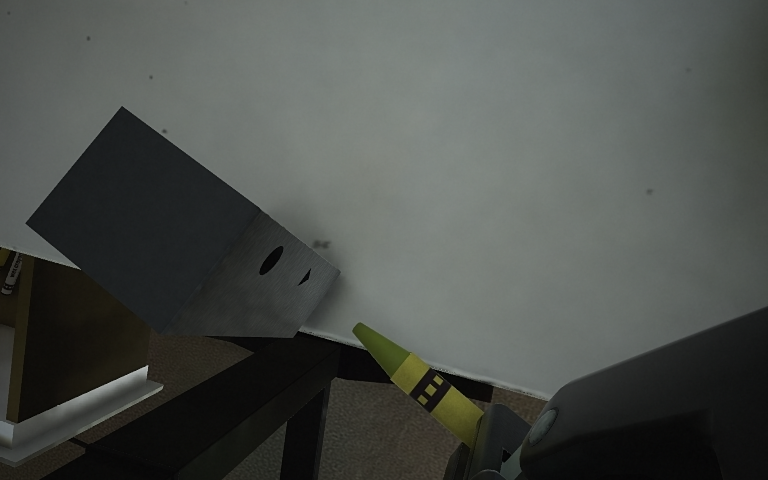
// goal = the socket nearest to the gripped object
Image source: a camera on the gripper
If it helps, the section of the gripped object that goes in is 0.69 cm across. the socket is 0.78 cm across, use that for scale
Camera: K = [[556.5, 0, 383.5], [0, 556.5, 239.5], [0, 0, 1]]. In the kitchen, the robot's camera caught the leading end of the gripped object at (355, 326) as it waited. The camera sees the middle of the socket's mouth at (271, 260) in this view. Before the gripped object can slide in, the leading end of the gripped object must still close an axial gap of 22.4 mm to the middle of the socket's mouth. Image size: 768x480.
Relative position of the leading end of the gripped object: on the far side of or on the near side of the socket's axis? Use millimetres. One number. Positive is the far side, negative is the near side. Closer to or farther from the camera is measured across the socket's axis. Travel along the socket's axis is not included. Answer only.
9
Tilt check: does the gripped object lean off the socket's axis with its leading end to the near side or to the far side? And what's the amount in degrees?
Far side, 1 degree
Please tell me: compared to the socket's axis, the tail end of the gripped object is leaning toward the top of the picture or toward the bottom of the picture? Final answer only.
Down
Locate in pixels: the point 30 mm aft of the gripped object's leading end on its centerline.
(459, 415)
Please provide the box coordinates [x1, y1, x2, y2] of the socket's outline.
[259, 246, 283, 275]
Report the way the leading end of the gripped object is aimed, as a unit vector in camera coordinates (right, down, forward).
[-0.76, -0.61, 0.20]
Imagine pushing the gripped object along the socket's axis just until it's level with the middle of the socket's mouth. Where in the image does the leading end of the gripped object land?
(280, 269)
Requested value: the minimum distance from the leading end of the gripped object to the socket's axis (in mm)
9 mm
